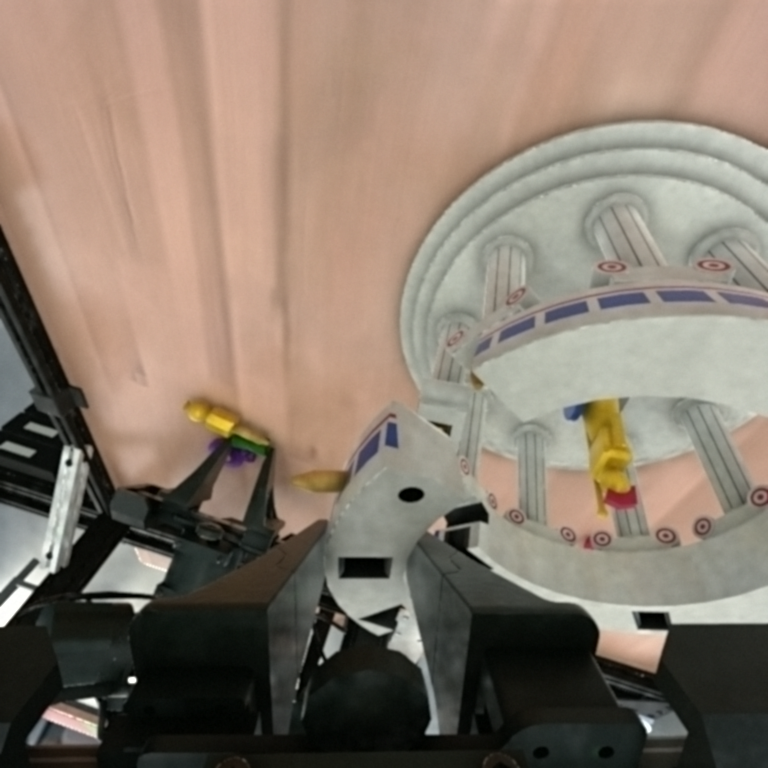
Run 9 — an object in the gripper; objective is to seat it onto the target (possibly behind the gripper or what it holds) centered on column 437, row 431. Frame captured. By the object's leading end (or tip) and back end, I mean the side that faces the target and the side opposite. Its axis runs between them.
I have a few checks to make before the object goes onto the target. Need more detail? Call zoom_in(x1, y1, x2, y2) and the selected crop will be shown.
zoom_in(290, 380, 590, 680)
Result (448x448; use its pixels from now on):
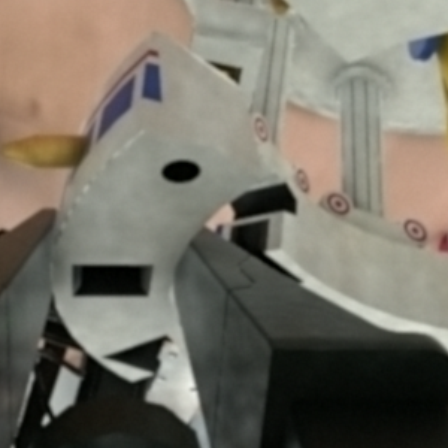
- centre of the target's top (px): (220, 77)
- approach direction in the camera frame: [0.24, -0.61, 0.75]
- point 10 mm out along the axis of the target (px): (216, 100)
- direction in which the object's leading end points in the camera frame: [-0.03, -0.64, 0.77]

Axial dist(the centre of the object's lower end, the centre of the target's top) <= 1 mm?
no
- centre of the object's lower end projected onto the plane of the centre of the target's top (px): (175, 71)

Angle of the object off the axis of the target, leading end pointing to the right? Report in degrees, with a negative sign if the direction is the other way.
-15

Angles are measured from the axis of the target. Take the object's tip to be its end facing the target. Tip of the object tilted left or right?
Left

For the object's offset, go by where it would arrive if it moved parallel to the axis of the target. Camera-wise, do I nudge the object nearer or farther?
nearer

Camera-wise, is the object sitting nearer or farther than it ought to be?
farther
